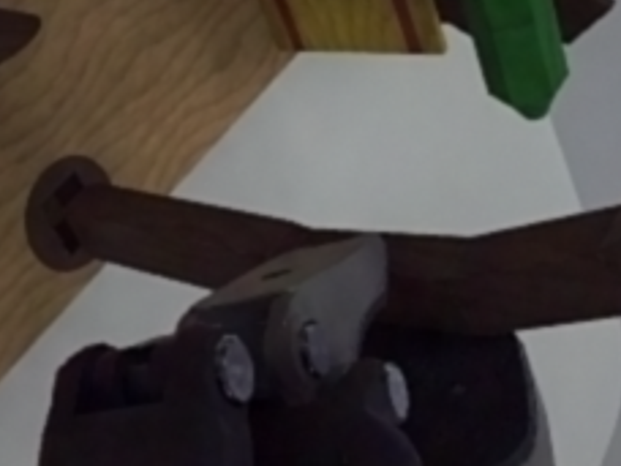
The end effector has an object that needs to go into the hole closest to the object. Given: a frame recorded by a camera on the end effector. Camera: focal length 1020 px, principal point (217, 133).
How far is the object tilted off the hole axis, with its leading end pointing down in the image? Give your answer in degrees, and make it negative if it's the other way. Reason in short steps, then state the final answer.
Leading end at (84, 217)
50 mm back along its center line: (245, 255)
If it were straight, that would be at (243, 249)
The difference has a component of 5.6 px down in the image
At about 4.9 px/mm, that's 5.6 / 4.9 = 1.1 mm
Its rear end leans asin(1.1 / 50) = 1° that way, so its leading end points up in the image
=> -1
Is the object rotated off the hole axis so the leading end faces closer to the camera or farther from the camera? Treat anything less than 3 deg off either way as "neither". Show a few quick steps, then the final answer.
If it were straight, the object would be seen about 42° from end-on
It's seen about 43° from end-on
Its rear end leans 43 - 42 = 1° farther from the camera, so its leading end points closer to the camera
=> neither
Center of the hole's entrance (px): (72, 213)
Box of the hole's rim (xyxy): [40, 172, 101, 254]
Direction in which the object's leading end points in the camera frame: [-0.75, -0.10, 0.65]
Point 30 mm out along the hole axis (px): (161, 231)
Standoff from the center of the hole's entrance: 2.3 mm
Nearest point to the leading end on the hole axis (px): (78, 214)
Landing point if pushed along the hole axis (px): (77, 216)
